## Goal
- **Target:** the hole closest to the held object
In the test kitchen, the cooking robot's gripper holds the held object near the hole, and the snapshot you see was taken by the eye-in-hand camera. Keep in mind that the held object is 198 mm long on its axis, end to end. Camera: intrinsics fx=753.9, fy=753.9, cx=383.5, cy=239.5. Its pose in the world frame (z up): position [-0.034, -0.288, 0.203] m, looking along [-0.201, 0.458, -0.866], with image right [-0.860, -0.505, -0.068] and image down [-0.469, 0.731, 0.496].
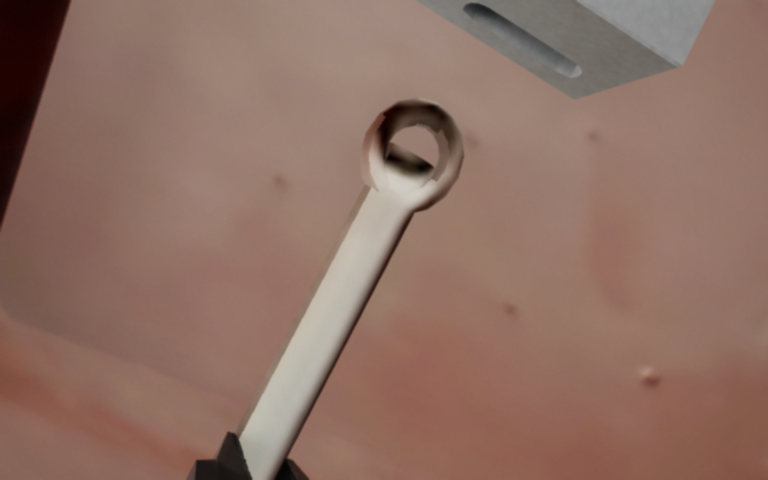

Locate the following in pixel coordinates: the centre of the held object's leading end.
(439, 103)

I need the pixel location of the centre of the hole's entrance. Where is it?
(523, 40)

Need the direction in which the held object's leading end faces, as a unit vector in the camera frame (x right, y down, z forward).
[0.47, -0.88, 0.05]

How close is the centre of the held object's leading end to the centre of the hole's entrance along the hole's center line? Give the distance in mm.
12.6 mm

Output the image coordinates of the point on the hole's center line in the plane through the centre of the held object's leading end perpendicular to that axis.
(496, 92)

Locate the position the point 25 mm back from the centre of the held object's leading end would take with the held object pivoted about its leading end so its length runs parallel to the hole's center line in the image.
(393, 190)

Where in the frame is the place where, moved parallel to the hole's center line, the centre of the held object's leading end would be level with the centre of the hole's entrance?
(462, 60)

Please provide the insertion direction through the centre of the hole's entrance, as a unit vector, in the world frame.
[0.00, -0.85, -0.52]

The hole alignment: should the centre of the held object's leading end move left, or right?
right

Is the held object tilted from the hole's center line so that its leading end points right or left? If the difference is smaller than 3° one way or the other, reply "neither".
neither

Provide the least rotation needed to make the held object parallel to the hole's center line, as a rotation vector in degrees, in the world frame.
[1, 0, 0]

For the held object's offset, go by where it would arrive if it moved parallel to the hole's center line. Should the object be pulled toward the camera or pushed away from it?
pulled

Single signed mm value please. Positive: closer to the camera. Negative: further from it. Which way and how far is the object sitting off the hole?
-30.2

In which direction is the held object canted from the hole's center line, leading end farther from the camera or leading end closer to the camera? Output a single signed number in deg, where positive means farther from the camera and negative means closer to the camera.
-1

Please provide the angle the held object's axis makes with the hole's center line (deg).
1
